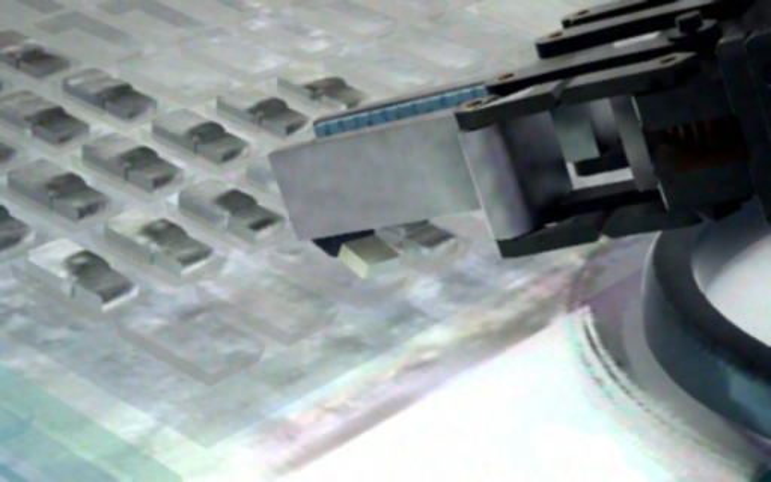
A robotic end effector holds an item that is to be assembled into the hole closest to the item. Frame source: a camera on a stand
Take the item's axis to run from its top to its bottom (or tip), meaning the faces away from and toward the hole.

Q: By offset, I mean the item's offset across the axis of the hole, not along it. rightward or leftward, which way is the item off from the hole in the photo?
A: rightward
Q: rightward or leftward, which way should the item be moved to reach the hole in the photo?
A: leftward
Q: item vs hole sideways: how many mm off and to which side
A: 0.6 mm, right
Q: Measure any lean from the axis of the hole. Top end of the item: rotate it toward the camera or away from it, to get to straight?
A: Away
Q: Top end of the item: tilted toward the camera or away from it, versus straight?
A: Toward
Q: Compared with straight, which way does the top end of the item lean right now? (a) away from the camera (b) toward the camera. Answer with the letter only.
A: b
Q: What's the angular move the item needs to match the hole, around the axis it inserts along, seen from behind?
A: 6 degrees counterclockwise
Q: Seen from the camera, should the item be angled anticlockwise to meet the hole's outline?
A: Yes
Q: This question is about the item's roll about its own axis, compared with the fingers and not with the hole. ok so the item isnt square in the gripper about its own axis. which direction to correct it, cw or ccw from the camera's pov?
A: ccw
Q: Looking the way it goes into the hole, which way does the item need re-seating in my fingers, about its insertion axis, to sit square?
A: Counterclockwise
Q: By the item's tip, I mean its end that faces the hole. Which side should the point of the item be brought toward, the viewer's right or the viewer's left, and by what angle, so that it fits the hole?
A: The viewer's right, 12°
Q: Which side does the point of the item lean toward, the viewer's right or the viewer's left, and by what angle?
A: The viewer's left, 12°
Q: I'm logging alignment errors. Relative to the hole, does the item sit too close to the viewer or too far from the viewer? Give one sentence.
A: It sits too close to the viewer.
